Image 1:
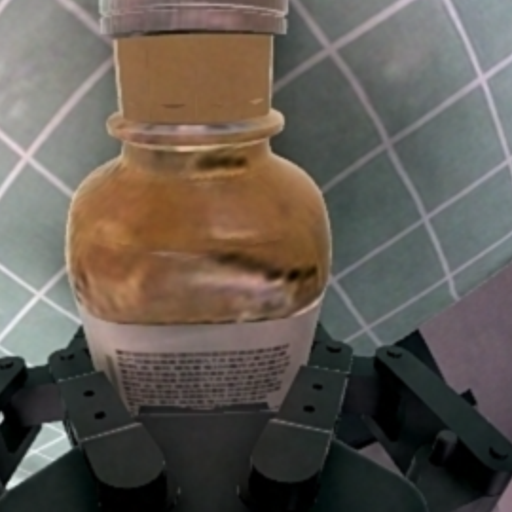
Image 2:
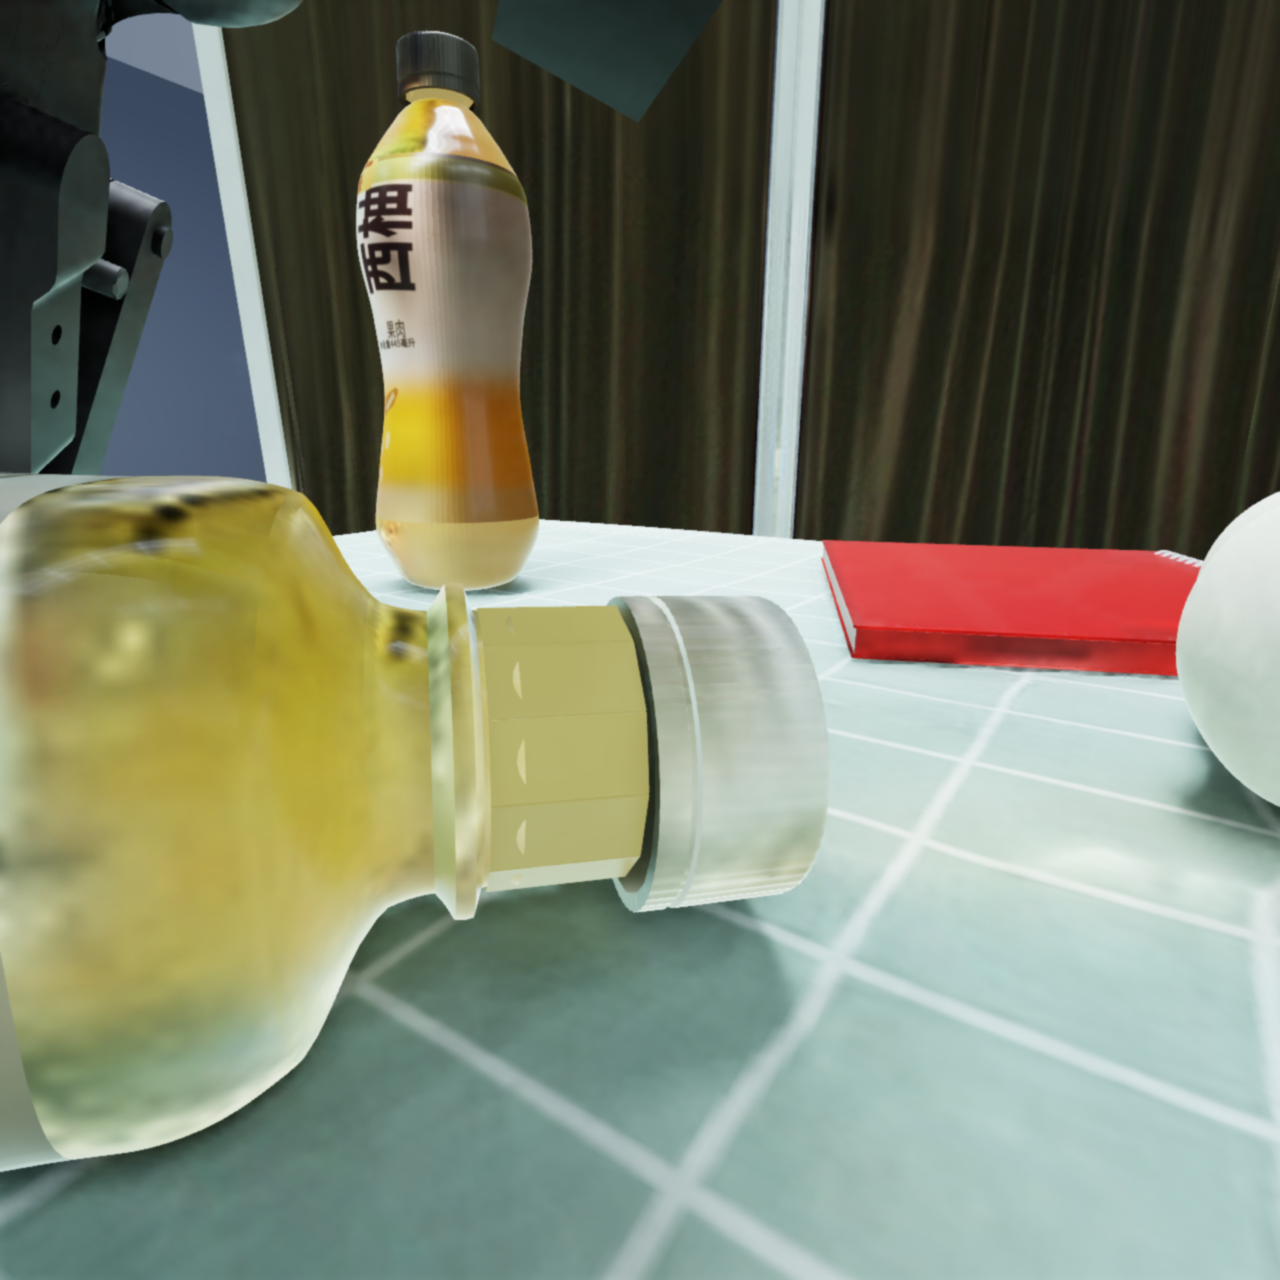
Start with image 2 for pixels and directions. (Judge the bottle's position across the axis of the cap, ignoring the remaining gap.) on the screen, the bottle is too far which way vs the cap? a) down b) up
b
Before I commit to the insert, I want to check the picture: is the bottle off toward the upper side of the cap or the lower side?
It's off toward the upper side in the picture.
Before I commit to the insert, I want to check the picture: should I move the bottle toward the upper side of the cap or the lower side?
Move it toward the lower side in the picture.
